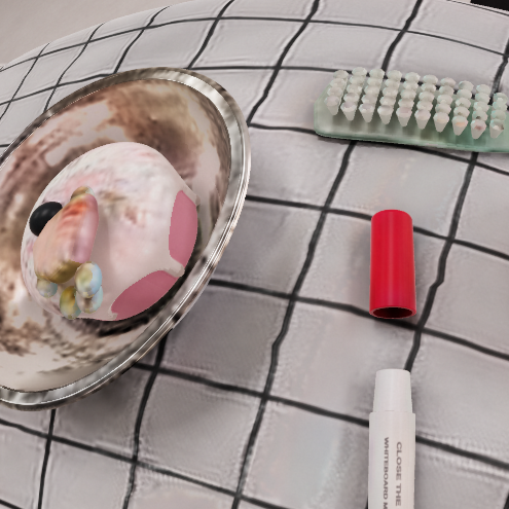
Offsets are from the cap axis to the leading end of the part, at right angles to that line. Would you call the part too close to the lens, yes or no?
Yes

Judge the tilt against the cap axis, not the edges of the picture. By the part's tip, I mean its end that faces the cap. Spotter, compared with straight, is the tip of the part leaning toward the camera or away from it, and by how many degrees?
Away from the camera, 5°

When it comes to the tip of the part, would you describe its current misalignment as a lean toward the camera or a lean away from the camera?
Away
